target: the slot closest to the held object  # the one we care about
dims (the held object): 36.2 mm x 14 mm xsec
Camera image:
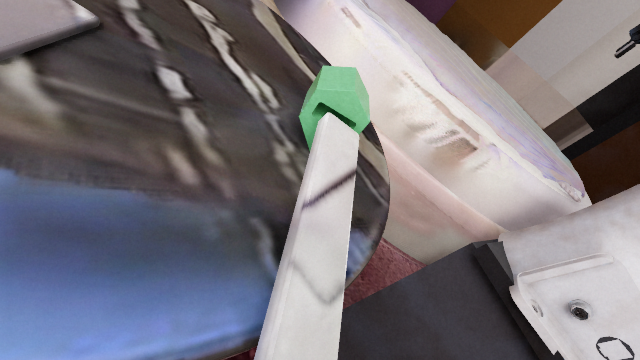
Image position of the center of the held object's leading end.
[339, 127]

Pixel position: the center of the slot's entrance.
[334, 119]

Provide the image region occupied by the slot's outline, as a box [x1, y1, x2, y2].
[312, 102, 355, 135]

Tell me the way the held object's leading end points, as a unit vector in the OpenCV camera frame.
[0.16, -0.73, 0.67]

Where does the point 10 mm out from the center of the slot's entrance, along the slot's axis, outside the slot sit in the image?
[333, 125]

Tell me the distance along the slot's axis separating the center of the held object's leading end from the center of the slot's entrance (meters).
0.0045 m

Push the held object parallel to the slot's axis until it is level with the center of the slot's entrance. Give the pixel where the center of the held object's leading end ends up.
[339, 124]

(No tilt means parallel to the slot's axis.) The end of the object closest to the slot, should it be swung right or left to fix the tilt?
It should be swung left.

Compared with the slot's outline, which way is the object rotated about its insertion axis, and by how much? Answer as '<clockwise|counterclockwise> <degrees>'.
clockwise 7.9

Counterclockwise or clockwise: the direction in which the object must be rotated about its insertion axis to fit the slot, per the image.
counterclockwise

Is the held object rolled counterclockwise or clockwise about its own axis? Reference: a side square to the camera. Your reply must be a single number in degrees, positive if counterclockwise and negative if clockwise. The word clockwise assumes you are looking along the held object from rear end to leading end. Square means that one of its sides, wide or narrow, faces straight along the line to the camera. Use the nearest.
-32.3

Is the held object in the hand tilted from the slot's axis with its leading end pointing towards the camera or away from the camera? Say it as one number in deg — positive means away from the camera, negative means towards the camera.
-6.1

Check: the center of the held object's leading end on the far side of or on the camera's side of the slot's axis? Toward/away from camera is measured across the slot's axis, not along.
Far side

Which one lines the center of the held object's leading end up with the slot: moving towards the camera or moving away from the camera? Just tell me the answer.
Towards
